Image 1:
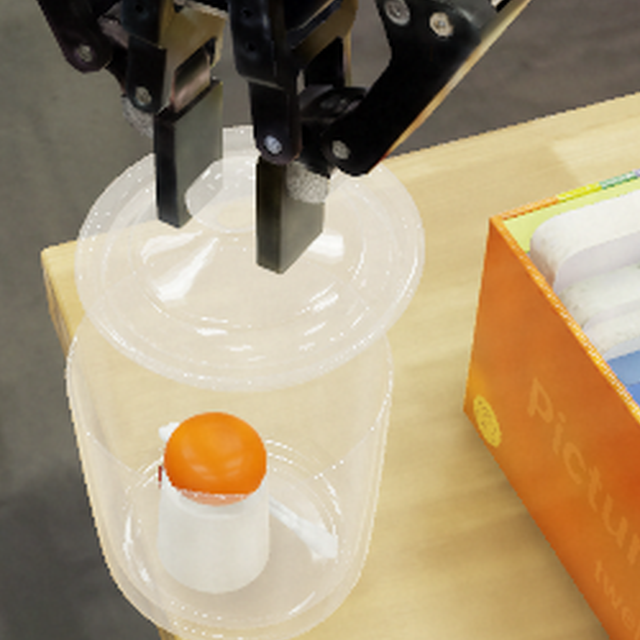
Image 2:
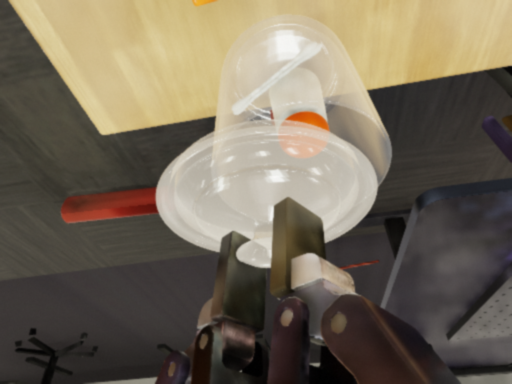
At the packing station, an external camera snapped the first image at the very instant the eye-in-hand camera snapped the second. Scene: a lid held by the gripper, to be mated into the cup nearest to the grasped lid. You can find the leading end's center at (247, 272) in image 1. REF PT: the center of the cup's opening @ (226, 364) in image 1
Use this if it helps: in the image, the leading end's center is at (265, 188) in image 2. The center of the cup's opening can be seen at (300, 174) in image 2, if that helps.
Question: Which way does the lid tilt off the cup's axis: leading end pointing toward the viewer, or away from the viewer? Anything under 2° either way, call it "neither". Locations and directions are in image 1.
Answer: neither

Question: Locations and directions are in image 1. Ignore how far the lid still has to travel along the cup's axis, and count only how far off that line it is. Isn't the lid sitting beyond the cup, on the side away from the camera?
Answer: Yes
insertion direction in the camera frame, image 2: [-0.04, -0.77, 0.64]
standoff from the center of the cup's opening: 15.8 mm
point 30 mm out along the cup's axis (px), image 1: (223, 294)
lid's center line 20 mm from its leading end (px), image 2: (268, 226)
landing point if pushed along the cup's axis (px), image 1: (248, 309)
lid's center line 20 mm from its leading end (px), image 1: (241, 225)
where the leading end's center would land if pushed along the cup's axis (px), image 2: (263, 163)
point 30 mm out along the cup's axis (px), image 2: (308, 223)

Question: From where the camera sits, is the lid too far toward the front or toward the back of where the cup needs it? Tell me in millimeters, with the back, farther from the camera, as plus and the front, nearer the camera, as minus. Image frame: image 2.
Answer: -11.6 mm
